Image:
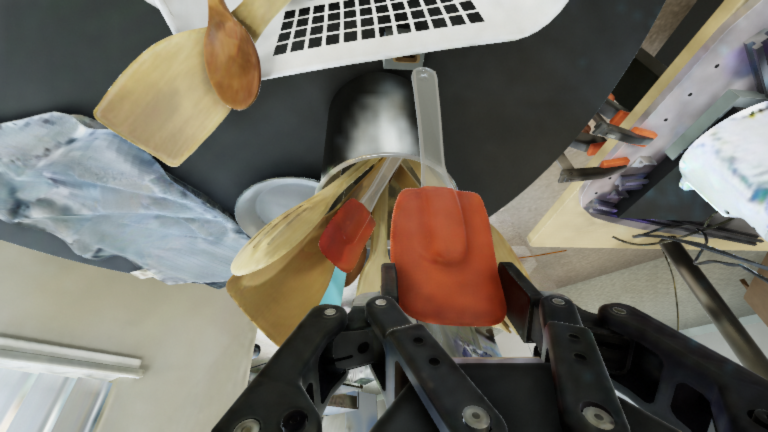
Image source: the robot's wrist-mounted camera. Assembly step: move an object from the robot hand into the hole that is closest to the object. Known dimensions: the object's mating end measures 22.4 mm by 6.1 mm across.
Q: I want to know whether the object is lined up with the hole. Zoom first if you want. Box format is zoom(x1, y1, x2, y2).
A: zoom(360, 10, 460, 110)
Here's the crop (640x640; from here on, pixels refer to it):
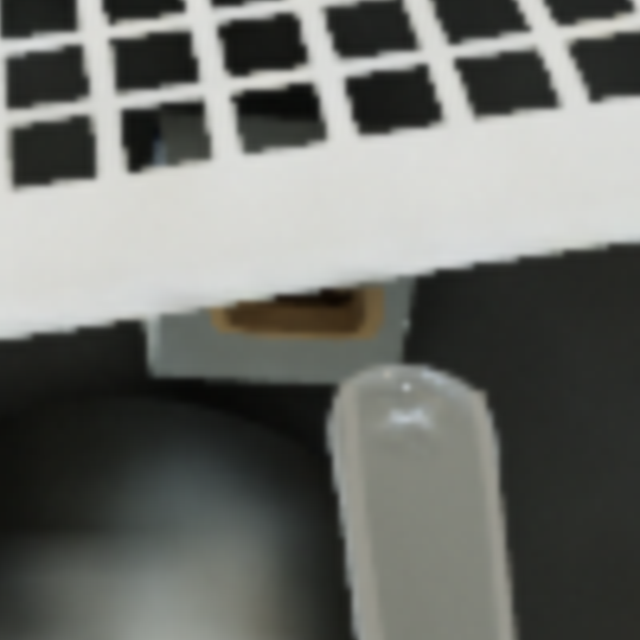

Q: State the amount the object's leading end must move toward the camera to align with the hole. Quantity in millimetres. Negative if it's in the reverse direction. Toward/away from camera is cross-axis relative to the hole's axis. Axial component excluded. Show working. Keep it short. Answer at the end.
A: Leading end at (403, 378), hole at (296, 310)
Gap along the axis ≈ 35.5 mm
Pushed straight in, it lands at (372, 271)
Its miss has a component of 10.4 px toward the camera
Scale that way ≈ 6.08 px/mm
Offset = 10.4 / 6.08 = 1.7 mm
Answer: -1.7

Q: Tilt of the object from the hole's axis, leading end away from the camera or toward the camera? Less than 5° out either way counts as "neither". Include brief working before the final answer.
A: If it were straight, the object would be seen about 28° from end-on
It's seen about 25° from end-on
Its back end leans 28 - 25 = 3° toward the camera, so its leading end points away from the camera
Answer: neither

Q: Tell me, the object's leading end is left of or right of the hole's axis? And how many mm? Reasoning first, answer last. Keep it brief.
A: Leading end at (403, 378), hole at (296, 310)
Gap along the axis ≈ 35.5 mm
Pushed straight in, it lands at (372, 271)
Its miss has a component of 83.6 px right
Scale that way ≈ 6.31 px/mm
Offset = 83.6 / 6.31 = 13.2 mm
Answer: right, 13.2 mm

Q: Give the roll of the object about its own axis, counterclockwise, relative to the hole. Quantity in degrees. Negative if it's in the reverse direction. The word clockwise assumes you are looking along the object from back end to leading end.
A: 2

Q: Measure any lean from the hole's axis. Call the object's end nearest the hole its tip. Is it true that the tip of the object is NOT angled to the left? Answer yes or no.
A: yes

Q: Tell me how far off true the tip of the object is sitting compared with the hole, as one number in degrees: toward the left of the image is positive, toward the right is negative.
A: -4°

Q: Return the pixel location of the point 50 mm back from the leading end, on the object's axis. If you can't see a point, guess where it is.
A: (425, 550)

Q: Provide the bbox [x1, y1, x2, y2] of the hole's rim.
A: [225, 284, 366, 334]

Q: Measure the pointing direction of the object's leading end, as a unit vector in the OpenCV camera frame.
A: [0.02, -0.76, 0.64]

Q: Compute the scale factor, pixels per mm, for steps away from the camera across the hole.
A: 6.0

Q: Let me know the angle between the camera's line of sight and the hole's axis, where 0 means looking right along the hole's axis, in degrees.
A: 26°

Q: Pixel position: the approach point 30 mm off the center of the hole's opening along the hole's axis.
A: (318, 401)

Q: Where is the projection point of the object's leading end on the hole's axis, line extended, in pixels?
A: (322, 418)
